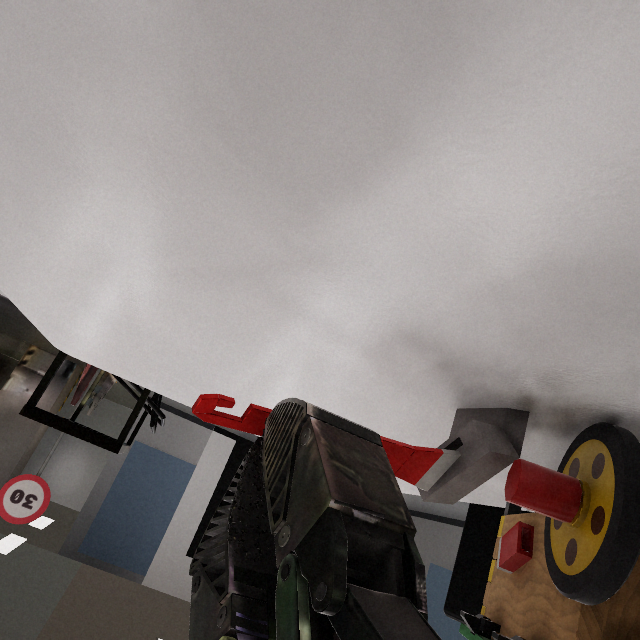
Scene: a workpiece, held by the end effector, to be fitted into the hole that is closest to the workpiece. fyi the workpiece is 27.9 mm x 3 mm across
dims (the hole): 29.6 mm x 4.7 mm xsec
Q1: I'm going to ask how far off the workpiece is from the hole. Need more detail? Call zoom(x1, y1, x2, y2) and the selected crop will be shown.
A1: zoom(330, 420, 480, 570)
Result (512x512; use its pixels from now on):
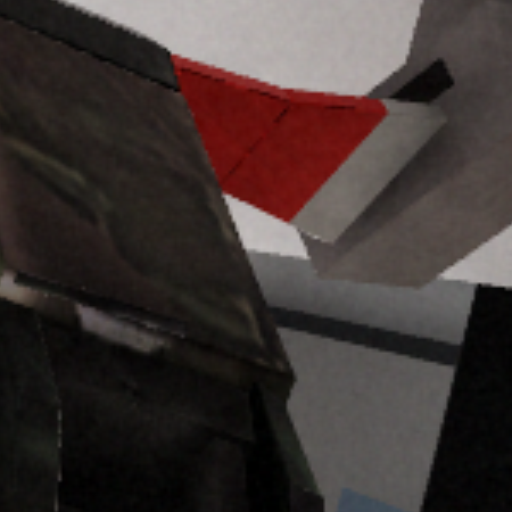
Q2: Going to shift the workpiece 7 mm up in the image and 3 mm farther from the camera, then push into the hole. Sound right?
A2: Not yet. Tilt the workpiece's back end 4° down in the image, pivoting on its leading end. Roll it 11° clockwise, as seen from its back end. Then make that move, and guide it straight in.
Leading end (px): (384, 176)
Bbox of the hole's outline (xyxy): [307, 56, 455, 187]
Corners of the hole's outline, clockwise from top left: (307, 161), (441, 56), (455, 83), (319, 187)
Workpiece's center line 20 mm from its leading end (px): (296, 151)
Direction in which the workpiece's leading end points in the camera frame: [0.77, 0.34, 0.54]
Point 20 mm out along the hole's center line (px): (292, 106)
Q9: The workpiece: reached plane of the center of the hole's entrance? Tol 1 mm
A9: Yes
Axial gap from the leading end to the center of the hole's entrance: 1 mm
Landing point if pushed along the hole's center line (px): (388, 176)
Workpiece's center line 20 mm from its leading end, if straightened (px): (297, 161)
